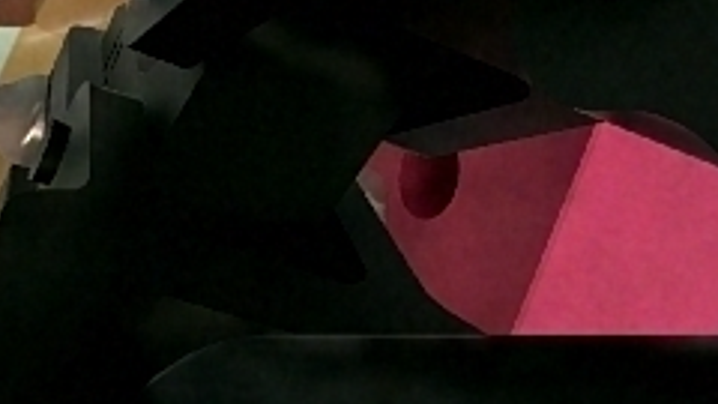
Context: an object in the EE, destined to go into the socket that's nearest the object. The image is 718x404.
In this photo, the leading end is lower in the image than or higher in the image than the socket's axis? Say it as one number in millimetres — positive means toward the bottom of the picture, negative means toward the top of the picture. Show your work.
Leading end at (367, 209), socket at (428, 173)
Gap along the axis ≈ 3.0 mm
Pushed straight in, it lands at (384, 213)
Its miss has a component of 49.5 px toward the bottom of the picture
Scale that way ≈ 7.32 px/mm
Offset = 49.5 / 7.32 = 6.8 mm
Final answer: +6.8
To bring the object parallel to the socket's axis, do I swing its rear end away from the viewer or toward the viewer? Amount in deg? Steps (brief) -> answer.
If it were straight, the object would be seen about 53° from end-on
It's seen about 55° from end-on
Its rear end leans 55 - 53 = 2° away from the viewer, so its leading end points toward the viewer
Final answer: 2° toward
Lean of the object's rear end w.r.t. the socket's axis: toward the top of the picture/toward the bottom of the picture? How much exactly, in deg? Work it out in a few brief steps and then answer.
Leading end at (367, 209)
50 mm back along its center line: (36, 118)
If it were straight, that would be at (38, 127)
The difference has a component of 7.2 px toward the top of the picture
At about 8.64 px/mm, that's 7.2 / 8.64 = 0.8 mm
Its rear end leans asin(0.8 / 50) = 1° that way, so its leading end points toward the bottom of the picture
Final answer: 1° up
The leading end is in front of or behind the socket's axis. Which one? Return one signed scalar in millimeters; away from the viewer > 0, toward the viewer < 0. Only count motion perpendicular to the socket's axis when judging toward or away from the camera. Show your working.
Leading end at (367, 209), socket at (428, 173)
Gap along the axis ≈ 3.0 mm
Pushed straight in, it lands at (384, 213)
Its miss has a component of 35.5 px away from the viewer
Scale that way ≈ 4.59 px/mm
Offset = 35.5 / 4.59 = 7.7 mm
Final answer: +7.7
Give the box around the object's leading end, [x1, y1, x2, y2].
[345, 170, 391, 249]
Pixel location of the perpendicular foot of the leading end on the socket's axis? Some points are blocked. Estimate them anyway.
(411, 169)
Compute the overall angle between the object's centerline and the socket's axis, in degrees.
3
